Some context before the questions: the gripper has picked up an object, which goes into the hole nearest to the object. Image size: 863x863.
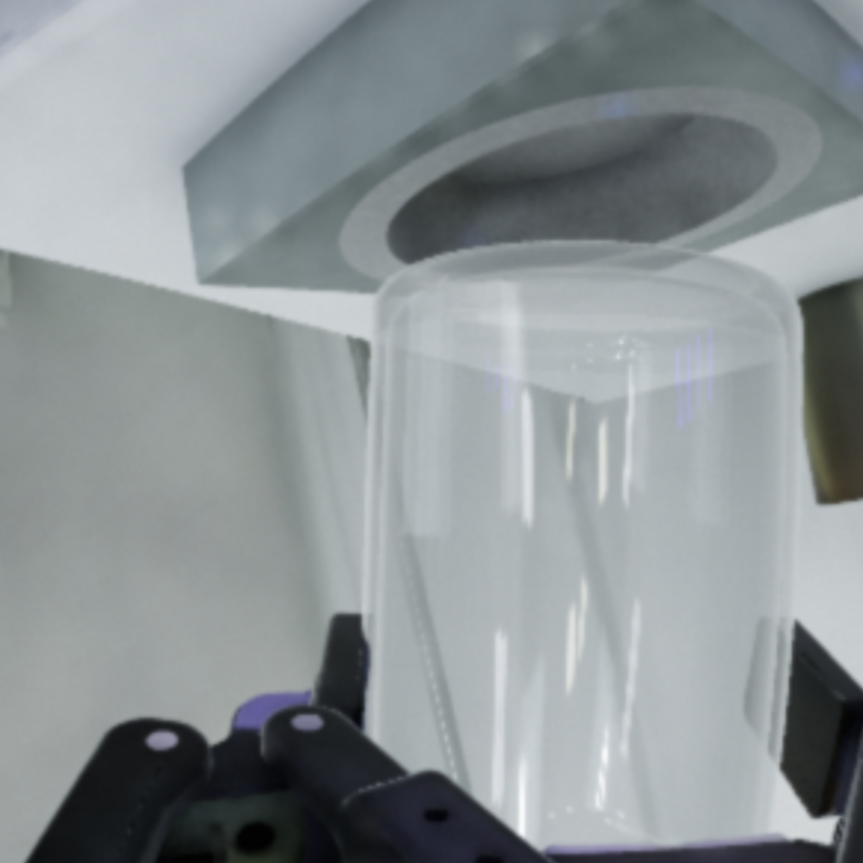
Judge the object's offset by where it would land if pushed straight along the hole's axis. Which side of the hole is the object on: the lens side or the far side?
the lens side

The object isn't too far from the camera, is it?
No, it isn't.

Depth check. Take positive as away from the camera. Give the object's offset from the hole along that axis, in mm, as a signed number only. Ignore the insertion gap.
-9.4

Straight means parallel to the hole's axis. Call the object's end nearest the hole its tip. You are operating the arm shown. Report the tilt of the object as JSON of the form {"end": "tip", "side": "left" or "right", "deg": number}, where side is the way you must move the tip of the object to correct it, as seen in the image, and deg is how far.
{"end": "tip", "side": "left", "deg": 13}

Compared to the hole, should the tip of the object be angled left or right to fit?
Left.

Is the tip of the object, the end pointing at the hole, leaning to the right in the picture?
Yes

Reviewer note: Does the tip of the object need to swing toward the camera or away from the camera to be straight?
The tip needs to swing 2° away from the camera.

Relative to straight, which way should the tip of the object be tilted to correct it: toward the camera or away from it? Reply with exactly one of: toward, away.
away

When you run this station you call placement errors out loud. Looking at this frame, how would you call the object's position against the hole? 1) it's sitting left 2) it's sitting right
1

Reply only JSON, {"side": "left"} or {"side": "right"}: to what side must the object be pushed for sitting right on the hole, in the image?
{"side": "right"}
